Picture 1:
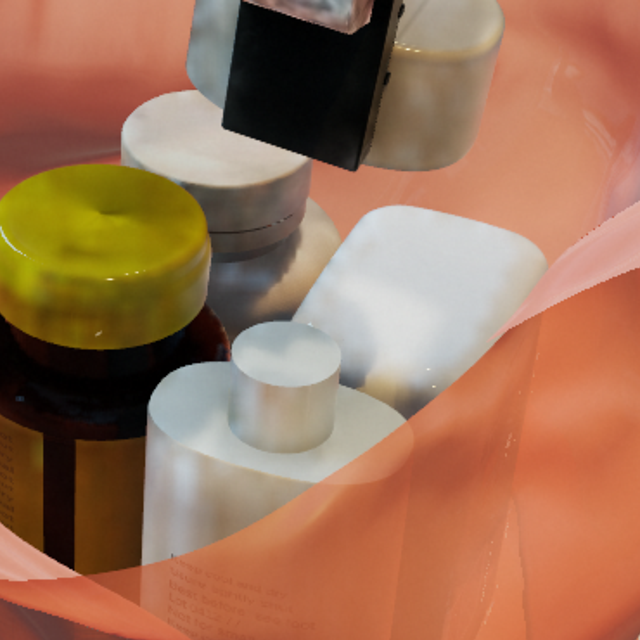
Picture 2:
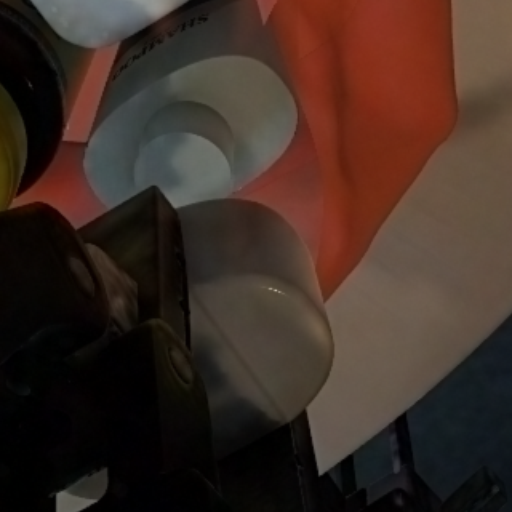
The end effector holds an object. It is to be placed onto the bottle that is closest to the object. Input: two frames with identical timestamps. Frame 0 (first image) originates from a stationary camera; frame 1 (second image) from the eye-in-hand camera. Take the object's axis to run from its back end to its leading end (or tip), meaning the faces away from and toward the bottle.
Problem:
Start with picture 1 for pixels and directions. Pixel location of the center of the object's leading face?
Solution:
(331, 96)
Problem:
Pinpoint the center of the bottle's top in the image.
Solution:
(286, 353)
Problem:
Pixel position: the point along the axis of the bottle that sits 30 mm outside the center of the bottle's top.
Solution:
(299, 198)
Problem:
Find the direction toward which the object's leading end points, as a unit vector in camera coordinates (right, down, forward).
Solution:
[-0.13, 0.72, 0.69]
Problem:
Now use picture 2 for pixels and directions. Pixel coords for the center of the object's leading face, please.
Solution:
(165, 307)
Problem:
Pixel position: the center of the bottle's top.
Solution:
(182, 176)
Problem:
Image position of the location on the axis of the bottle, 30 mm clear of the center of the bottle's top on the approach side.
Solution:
(166, 262)
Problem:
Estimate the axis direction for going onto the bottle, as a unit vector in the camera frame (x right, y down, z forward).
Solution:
[0.17, -0.34, 0.92]
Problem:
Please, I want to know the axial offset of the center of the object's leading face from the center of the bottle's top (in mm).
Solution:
48
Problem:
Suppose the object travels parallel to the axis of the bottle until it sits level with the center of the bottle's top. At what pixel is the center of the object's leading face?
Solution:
(190, 160)
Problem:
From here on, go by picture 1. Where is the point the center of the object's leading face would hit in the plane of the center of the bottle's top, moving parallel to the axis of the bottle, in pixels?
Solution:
(308, 352)
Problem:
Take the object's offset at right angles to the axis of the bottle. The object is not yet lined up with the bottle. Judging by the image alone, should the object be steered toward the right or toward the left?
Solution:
Toward the left
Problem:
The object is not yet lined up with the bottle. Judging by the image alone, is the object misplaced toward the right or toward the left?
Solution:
Toward the right
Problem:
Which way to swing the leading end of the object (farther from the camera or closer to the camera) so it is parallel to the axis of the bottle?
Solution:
closer
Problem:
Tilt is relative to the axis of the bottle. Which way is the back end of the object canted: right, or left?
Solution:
It's canted right.
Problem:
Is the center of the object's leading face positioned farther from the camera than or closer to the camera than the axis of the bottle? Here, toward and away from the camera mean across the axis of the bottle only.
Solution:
farther
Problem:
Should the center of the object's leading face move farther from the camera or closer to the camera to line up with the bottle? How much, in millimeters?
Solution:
1 mm closer
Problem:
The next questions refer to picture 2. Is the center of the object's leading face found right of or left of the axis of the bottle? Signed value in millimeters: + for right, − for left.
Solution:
1
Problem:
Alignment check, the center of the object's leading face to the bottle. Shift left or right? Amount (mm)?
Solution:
1 mm left
